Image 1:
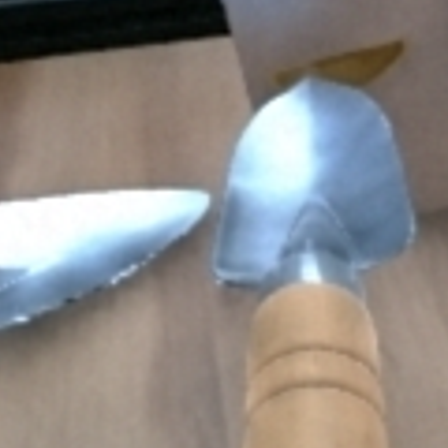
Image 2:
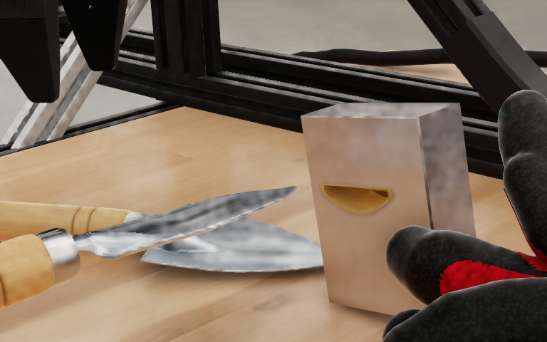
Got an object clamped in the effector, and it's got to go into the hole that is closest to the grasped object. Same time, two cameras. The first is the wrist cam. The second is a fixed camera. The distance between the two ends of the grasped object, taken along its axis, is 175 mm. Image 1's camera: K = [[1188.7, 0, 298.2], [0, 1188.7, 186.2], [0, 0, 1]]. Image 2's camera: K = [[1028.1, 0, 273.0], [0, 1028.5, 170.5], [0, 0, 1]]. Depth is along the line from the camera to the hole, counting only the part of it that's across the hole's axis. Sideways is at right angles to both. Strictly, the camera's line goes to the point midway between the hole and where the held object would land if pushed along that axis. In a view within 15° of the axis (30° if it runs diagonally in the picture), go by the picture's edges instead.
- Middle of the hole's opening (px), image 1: (342,74)
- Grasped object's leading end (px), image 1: (309,78)
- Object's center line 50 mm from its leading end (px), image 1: (313,213)
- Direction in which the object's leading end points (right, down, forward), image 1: [0.00, -0.51, 0.86]
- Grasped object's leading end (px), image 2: (296,187)
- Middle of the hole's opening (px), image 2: (356,200)
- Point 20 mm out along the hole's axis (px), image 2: (312,217)
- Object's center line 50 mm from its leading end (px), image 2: (158,236)
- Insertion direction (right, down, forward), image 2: [0.73, -0.25, 0.64]
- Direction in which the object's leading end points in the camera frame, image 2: [0.81, -0.28, 0.52]
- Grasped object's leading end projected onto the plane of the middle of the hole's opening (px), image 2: (335,172)
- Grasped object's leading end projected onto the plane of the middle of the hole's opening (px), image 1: (297,46)

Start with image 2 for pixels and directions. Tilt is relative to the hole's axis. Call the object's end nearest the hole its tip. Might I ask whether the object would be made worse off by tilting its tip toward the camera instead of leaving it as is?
Yes

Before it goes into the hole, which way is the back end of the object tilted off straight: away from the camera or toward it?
The back end is tilted 8° away from the camera.

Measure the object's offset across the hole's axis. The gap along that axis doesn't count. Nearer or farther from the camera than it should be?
farther

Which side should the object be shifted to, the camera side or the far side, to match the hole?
The camera side, 4.7 mm.

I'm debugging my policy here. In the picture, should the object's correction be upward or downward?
Downward
